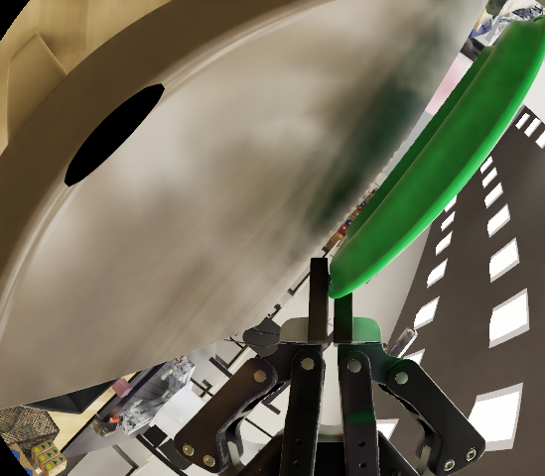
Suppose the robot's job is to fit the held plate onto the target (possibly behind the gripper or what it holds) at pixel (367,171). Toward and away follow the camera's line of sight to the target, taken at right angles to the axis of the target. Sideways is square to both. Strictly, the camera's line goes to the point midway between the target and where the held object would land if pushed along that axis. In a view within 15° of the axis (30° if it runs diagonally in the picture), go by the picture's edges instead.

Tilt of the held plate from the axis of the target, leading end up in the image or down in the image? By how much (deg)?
Up, 1.4 degrees

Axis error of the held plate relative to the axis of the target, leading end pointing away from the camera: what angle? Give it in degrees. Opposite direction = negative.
-1.8

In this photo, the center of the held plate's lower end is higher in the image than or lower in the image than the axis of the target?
Higher

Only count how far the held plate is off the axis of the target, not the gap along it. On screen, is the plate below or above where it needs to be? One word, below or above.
above

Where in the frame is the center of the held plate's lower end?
(416, 139)

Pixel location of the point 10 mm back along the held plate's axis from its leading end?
(431, 151)

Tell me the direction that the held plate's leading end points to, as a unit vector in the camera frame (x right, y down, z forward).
[-0.78, -0.62, 0.07]

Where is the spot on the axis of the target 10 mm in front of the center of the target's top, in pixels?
(383, 183)

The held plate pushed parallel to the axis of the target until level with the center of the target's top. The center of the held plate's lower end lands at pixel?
(400, 127)
